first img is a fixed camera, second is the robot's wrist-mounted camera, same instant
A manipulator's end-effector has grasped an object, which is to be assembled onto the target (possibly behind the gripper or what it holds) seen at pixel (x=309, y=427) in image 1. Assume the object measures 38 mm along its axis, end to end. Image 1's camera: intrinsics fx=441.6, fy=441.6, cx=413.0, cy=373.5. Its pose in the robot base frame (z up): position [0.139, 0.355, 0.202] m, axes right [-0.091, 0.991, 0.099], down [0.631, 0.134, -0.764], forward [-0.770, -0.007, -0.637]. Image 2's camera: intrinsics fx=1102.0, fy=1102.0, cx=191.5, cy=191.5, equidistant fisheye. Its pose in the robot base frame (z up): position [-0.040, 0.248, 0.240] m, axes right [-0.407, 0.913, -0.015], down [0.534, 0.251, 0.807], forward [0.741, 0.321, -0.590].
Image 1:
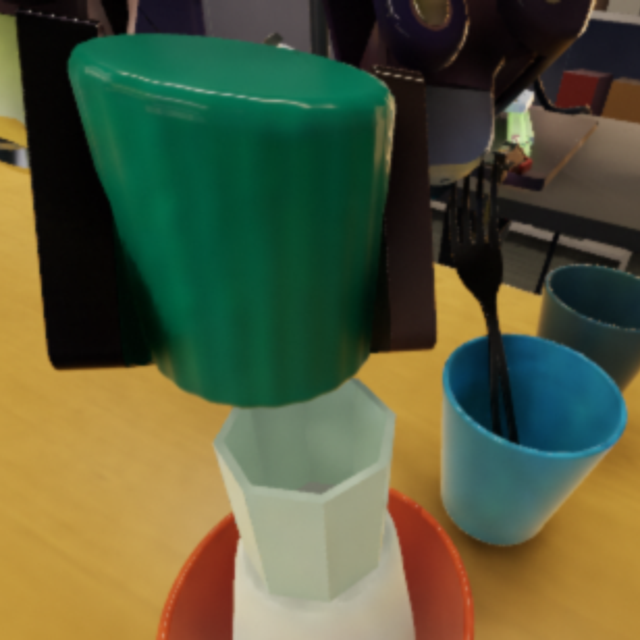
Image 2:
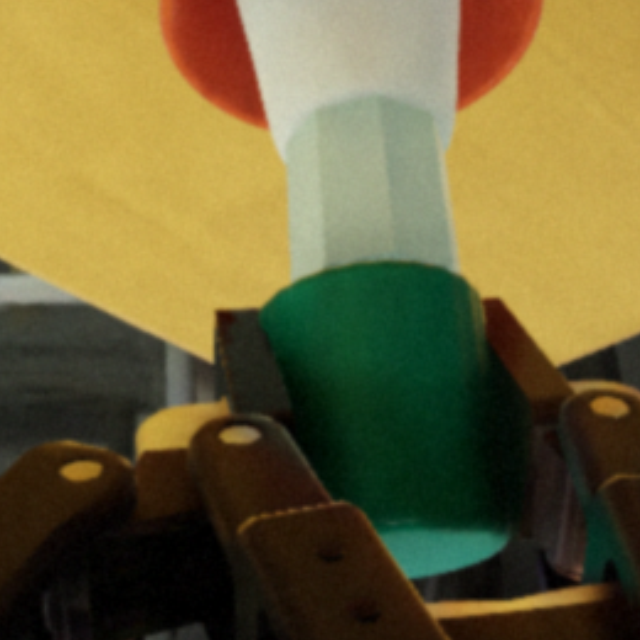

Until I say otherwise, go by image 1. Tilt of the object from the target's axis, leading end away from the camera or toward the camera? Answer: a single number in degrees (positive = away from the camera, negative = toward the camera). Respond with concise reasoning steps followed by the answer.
If it were straight, the object would be seen about 55° from end-on
It's seen about 52° from end-on
Its back end leans 55 - 52 = 3° toward the camera, so its leading end points away from the camera
So: 3
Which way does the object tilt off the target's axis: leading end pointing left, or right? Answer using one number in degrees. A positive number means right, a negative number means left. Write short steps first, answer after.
Leading end at x=268, y=337
30 mm back along its center line: x=253, y=143
If it were straight, that would be at x=242, y=139
The difference has a component of 11.0 px right
At about 8.64 px/mm, that's 11.0 / 8.64 = 1.3 mm
Its back end leans asin(1.3 / 30) = 2° that way, so its leading end points left
So: -2
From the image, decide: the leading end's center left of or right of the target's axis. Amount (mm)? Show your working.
Leading end at x=268, y=337, target at x=309, y=427
Gap along the axis ≈ 9.5 mm
Pushed straight on, it lands at x=274, y=381
Its miss has a component of 29.5 px left
Scale that way ≈ 6.05 px/mm
Offset = 29.5 / 6.05 = 4.9 mm
So: left, 4.9 mm
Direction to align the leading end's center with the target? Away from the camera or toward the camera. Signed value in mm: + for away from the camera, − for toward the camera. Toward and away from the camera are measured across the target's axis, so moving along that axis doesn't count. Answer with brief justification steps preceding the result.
Image 1: leading end at x=268, y=337, target at x=309, y=427
Image 2: leading end at x=367, y=311, target at x=378, y=300
Let g be the gap along the axis, d the offset away from image 1's camera, and s the offset to the right in image 1
s ≈ -4.9 mm
In image 1 it looks 15.5 mm out along the axis: 0.69 g + 0.73 d + 0.03 s = 15.5
In image 2 it looks 1.5 mm out along the axis: 0.86 g - 0.49 d + 0.12 s = 1.5
Solving: g = 9.5 mm, d = 12.4 mm
So: -12.4
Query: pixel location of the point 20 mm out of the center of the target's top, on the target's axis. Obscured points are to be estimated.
x=301, y=325
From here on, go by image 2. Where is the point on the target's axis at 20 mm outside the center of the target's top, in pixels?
x=387, y=410
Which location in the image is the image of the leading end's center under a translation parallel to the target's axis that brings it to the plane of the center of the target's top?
x=363, y=258
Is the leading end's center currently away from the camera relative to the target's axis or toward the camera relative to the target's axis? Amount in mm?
toward, 13.3 mm
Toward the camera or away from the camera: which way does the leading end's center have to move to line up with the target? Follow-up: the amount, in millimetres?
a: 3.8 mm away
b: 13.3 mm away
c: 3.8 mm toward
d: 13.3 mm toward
b
